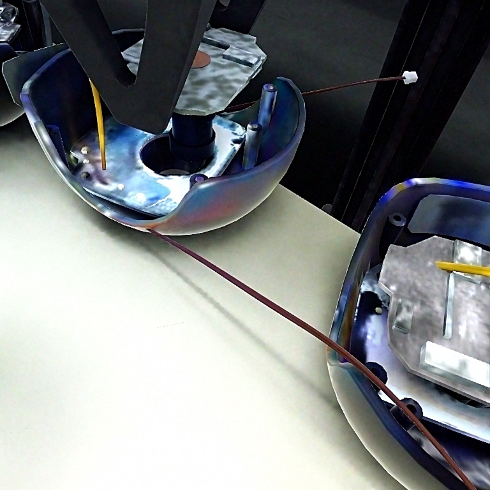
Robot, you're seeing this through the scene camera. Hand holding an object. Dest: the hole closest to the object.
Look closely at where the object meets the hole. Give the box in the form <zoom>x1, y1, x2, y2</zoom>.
<zoom>90, 20, 270, 200</zoom>
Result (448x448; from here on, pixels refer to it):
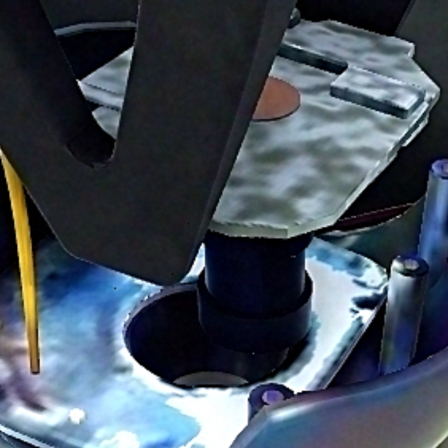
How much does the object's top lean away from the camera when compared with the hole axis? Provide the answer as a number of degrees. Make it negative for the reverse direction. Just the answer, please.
-1
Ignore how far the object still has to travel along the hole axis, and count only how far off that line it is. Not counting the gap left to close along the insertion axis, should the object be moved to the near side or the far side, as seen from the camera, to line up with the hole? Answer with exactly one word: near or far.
near
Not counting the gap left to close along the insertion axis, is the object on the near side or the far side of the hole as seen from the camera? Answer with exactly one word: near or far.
far
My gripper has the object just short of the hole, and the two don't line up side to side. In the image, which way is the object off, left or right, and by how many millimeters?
Right, 6.5 mm
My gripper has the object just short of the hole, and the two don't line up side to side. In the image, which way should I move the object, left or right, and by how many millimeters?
Left, 6.5 mm
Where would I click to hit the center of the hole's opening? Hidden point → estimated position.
(209, 331)
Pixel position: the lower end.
(255, 320)
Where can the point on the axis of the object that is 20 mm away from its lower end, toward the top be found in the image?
(255, 196)
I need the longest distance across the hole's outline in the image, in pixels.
169
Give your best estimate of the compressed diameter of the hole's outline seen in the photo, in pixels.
105
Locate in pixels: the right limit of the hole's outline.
(293, 334)
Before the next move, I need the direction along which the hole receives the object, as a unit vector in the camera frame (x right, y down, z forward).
[-0.11, 0.64, 0.76]
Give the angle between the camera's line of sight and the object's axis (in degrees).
52
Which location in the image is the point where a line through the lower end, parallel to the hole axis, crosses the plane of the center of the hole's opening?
(255, 321)
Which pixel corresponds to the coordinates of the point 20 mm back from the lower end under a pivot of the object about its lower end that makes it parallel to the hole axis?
(257, 195)
